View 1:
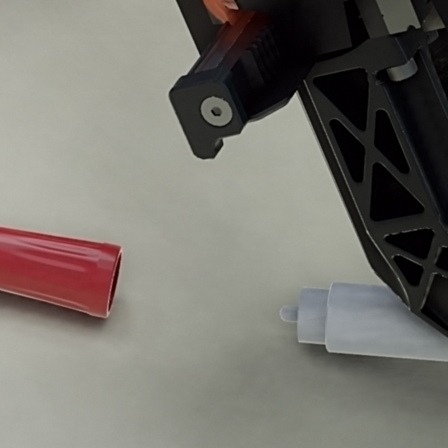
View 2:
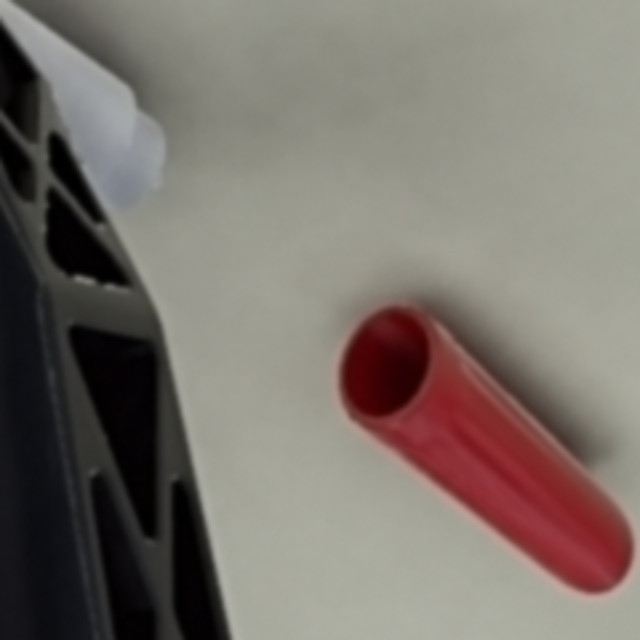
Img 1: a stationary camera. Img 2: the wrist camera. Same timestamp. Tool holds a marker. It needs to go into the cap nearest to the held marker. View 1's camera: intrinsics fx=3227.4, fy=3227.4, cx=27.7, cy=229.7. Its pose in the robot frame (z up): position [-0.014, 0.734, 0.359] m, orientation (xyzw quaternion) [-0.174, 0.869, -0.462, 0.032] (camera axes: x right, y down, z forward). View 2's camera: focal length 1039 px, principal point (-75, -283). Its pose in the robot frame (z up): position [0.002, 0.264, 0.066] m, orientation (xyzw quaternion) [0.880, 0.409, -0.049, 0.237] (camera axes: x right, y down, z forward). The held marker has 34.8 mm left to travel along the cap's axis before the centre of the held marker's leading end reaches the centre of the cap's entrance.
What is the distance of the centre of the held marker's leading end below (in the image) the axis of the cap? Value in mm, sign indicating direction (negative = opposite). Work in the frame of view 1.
-0.9

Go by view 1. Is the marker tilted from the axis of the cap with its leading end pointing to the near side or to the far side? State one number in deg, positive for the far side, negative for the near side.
6.3

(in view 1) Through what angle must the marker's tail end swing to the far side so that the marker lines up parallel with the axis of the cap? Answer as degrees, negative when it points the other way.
6.3

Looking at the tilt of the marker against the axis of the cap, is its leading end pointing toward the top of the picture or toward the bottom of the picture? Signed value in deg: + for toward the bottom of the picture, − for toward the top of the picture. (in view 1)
7.5

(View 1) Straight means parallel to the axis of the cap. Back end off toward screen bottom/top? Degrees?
Toward screen top, 7.5°

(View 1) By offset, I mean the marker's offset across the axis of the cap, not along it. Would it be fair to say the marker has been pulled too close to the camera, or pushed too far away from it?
pushed

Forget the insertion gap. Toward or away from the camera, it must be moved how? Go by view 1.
Toward the camera
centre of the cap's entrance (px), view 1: (114, 282)
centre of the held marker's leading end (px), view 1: (280, 312)
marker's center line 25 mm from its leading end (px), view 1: (400, 322)
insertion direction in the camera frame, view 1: [-0.97, -0.20, 0.11]
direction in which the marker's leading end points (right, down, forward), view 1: [-0.97, -0.07, 0.22]
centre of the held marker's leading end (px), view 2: (158, 183)
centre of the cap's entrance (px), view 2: (386, 363)
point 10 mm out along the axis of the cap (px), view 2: (326, 311)
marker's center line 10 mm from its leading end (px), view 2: (97, 140)
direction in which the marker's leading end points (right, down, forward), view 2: [0.77, 0.60, 0.20]
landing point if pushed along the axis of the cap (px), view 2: (364, 363)
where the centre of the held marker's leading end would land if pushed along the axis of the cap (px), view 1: (116, 278)

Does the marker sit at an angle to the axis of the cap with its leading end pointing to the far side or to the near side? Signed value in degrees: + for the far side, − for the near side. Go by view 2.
8.2

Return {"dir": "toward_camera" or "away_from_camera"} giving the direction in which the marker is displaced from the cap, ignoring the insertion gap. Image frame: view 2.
{"dir": "away_from_camera"}

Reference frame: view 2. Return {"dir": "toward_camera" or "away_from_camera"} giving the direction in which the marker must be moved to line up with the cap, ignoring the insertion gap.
{"dir": "toward_camera"}
